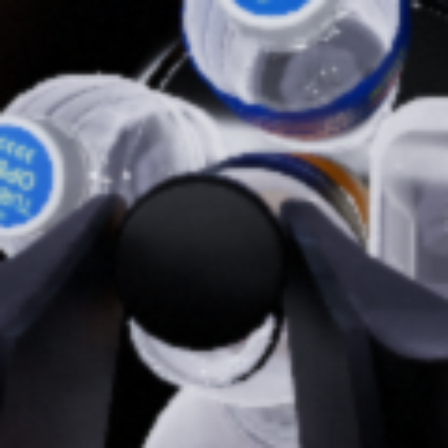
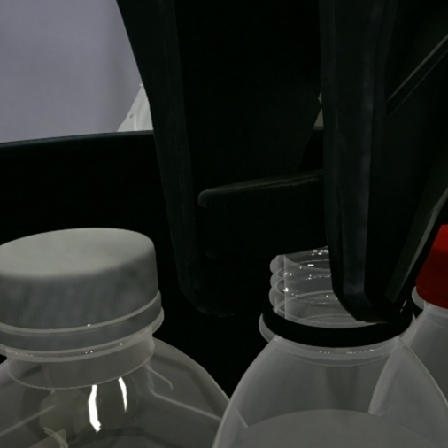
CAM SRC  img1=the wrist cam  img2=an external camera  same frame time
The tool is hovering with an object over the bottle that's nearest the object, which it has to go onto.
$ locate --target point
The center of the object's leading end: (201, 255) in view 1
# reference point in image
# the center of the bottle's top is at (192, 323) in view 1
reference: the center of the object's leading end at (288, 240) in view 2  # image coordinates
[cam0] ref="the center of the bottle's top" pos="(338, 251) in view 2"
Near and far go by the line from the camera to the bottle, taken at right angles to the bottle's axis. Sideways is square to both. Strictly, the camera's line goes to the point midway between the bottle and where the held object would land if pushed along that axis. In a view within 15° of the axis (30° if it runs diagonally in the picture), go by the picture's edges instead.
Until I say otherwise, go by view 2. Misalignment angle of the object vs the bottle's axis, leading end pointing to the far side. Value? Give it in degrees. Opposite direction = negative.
-8
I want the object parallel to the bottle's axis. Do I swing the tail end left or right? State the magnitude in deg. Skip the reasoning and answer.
9° right
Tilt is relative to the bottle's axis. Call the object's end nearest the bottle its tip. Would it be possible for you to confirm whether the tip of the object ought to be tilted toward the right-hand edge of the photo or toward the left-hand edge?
It ought to be tilted toward the left-hand edge.
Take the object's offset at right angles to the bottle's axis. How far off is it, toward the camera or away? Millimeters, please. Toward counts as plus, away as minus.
+10 mm
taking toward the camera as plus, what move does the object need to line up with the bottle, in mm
-10 mm
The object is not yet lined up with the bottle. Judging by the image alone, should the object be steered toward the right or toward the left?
Toward the right
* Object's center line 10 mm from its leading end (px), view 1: (199, 263)
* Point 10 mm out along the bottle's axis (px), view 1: (178, 333)
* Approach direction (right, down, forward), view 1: [0.22, -0.06, 0.97]
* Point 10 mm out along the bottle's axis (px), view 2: (338, 202)
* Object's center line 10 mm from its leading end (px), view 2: (279, 187)
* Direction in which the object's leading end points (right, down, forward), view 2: [0.15, 0.98, 0.13]
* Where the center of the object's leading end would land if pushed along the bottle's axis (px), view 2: (288, 267)
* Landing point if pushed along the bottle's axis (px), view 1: (207, 252)
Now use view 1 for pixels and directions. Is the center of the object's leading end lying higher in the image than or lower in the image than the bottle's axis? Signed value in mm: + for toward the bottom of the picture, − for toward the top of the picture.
-10
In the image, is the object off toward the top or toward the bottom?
Top
